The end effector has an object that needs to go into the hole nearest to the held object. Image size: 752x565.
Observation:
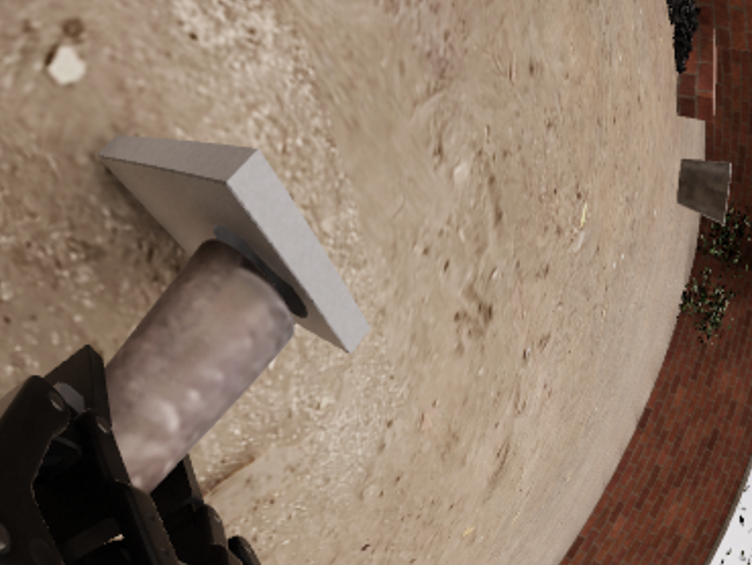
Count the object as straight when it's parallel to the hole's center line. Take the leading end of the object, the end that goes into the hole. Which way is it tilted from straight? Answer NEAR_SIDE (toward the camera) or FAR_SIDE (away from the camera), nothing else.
FAR_SIDE
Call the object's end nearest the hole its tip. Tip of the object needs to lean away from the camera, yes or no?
No
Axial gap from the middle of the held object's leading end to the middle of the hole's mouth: 9 mm
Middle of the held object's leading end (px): (248, 290)
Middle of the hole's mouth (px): (260, 273)
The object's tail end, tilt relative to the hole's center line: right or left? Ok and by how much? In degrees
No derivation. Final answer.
Right, 1 degree
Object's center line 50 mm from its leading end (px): (166, 388)
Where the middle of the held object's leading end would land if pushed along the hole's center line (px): (263, 273)
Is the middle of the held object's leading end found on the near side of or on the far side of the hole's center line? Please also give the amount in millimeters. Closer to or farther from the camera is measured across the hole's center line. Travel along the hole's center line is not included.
Can't tell exactly from this view: probably between 12 mm to the near side and 4 mm to the far side. I'd look again from closer, or from another side.
